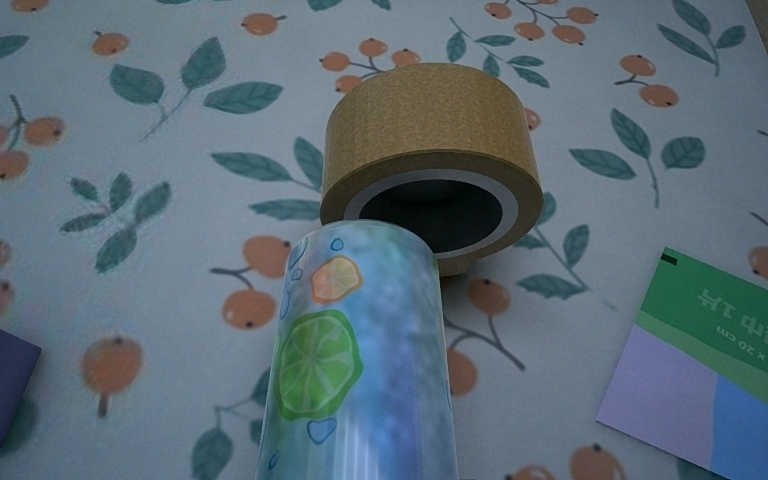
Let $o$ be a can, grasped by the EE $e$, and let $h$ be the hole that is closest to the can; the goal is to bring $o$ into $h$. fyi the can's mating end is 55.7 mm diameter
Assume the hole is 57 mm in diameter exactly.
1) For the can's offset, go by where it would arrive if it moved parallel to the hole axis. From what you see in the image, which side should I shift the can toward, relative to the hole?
The right
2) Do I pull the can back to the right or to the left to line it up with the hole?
right
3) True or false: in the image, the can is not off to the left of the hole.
False
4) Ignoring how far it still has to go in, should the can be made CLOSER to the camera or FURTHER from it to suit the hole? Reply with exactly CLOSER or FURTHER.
FURTHER
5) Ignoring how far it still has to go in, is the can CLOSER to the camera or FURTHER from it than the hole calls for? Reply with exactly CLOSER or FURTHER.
CLOSER
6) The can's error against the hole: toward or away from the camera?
Toward
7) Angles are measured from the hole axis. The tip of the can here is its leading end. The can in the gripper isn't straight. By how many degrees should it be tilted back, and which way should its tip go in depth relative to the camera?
8°, tip toward the camera
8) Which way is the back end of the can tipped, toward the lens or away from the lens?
Toward the lens
